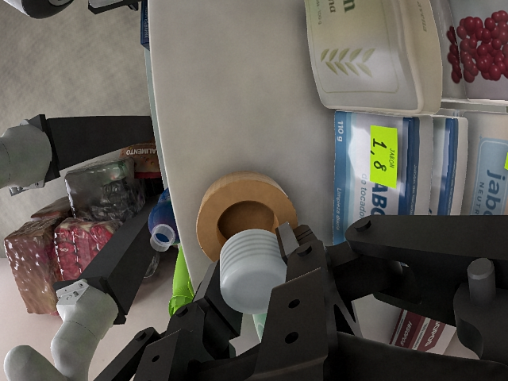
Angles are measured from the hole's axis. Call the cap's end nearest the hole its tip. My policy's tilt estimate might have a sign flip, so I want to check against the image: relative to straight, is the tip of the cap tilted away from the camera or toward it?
The tip is tilted toward the camera.
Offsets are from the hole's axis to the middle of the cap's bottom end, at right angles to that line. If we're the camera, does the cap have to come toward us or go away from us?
toward us
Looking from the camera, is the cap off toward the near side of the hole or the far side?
Far side
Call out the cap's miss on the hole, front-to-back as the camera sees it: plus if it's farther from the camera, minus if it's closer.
+7.0 mm
